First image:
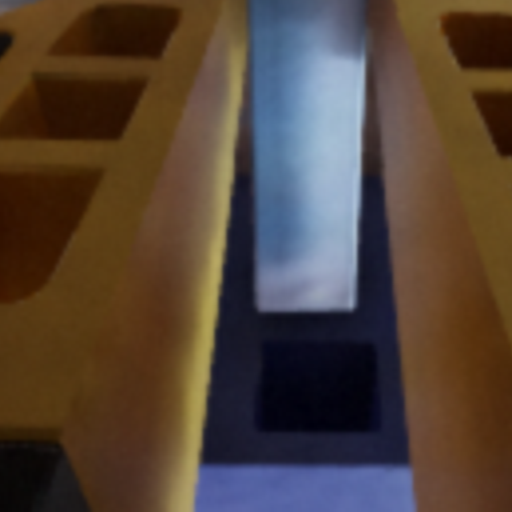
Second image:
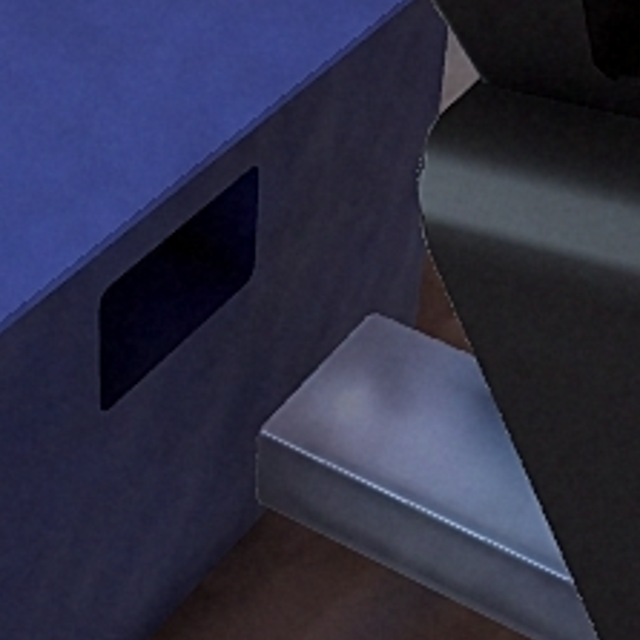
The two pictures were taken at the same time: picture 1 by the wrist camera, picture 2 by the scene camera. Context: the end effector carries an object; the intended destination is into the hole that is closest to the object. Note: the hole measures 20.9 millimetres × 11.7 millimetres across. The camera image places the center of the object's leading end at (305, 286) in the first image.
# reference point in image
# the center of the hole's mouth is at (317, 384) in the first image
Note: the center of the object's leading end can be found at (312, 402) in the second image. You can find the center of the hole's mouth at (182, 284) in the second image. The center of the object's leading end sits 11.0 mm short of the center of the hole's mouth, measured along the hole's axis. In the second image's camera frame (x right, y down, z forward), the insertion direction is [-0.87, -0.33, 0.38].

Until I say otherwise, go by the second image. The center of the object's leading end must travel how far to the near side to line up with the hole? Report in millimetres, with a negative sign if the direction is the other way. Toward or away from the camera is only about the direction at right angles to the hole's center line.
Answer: 7.1
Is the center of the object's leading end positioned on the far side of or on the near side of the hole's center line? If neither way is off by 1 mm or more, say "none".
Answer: far side
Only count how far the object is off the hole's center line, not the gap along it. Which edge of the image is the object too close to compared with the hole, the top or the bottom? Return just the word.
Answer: bottom
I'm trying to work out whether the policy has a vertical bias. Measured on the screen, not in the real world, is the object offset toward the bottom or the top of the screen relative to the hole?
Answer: Bottom
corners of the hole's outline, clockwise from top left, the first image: (258, 341), (375, 342), (383, 433), (253, 432)
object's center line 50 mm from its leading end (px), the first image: (306, 59)
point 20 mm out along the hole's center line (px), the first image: (318, 305)
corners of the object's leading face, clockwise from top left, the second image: (371, 305), (365, 378), (249, 504), (253, 428)
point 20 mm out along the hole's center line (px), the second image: (407, 384)
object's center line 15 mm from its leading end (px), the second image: (481, 481)
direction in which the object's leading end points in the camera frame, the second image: [-0.86, -0.34, 0.38]
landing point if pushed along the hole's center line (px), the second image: (196, 348)
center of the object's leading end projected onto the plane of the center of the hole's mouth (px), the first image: (305, 327)
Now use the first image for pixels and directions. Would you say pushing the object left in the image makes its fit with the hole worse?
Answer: Yes
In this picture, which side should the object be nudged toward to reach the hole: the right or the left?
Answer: It should be nudged toward the right.
